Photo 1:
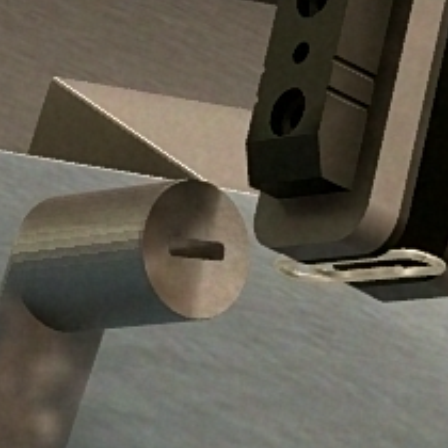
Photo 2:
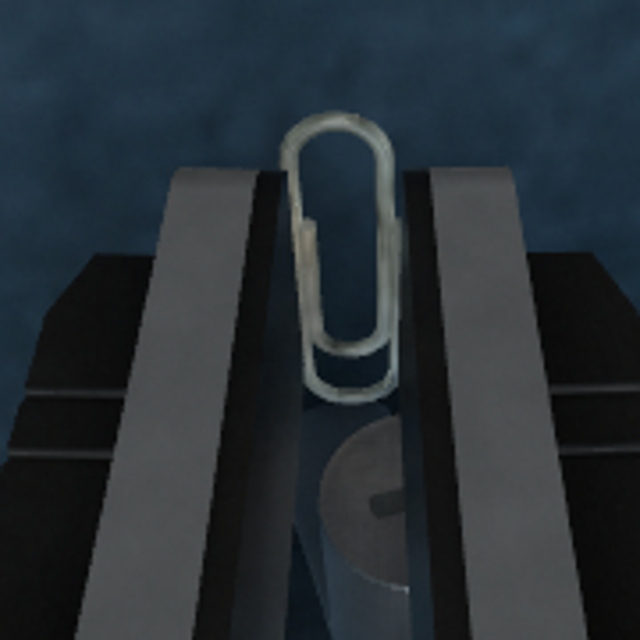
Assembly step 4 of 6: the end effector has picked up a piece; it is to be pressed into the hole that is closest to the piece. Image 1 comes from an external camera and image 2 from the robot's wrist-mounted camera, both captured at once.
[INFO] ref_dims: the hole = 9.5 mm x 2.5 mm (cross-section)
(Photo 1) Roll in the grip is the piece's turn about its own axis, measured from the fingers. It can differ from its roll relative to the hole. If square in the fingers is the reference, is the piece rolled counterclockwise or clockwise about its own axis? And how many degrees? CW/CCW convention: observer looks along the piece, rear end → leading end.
counterclockwise, 1 deg
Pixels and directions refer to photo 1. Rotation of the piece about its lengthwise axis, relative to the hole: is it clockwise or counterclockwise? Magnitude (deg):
clockwise, 15 deg
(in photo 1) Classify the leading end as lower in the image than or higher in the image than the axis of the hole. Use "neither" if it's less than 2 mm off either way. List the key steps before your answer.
Leading end at x=284, y=272, hole at x=196, y=249
Gap along the axis ≈ 11.7 mm
Pushed straight in, it lands at x=225, y=278
Its miss has a component of 32.2 px down in the image
Scale that way ≈ 7.66 px/mm
Offset = 32.2 / 7.66 = 4.2 mm
Answer: lower
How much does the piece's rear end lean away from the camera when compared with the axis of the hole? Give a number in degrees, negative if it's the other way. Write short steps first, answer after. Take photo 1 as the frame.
If it were straight, the piece would be seen about 41° from end-on
It's seen about 40° from end-on
Its rear end leans 41 - 40 = 1° closer to the camera, so its leading end points farther from the camera
Answer: -1
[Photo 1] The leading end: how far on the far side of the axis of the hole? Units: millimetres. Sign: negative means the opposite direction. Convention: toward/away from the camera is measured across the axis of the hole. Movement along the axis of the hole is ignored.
4.3
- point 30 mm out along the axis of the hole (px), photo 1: x=351, y=231
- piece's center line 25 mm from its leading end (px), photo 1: x=414, y=260
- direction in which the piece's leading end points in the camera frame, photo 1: [-0.69, 0.09, 0.72]
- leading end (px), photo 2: x=353, y=400
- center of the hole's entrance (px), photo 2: x=421, y=495
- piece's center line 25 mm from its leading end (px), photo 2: x=344, y=160
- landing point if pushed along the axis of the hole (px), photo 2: x=357, y=477
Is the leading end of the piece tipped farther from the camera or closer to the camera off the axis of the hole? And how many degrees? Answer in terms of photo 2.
closer, 1 deg
